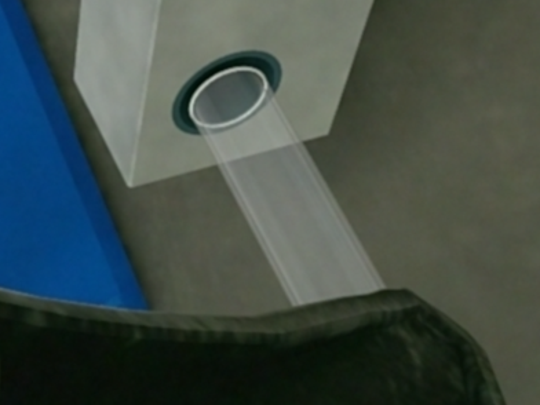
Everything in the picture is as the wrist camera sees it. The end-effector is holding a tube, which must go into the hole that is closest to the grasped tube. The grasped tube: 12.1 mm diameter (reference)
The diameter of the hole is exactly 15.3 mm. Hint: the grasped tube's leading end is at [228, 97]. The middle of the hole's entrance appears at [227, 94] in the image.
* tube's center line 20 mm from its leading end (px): [285, 200]
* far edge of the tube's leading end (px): [240, 117]
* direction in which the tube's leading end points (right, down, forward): [-0.41, -0.72, 0.56]
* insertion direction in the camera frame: [-0.44, -0.73, 0.52]
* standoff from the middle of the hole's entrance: 0.8 mm
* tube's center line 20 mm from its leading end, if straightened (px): [290, 201]
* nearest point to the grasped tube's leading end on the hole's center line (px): [229, 98]
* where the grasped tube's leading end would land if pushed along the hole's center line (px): [225, 93]
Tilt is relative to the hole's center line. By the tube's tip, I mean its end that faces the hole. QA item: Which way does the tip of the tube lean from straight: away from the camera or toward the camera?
The tip leans 3° away from the camera.
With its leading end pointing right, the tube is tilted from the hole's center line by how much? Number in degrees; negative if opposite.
+1
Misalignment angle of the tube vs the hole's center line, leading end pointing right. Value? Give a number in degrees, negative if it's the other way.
+1
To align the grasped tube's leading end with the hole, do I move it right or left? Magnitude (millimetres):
right, 0.1 mm
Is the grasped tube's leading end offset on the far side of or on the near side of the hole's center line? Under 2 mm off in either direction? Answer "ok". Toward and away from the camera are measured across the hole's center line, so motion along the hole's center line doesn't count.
ok
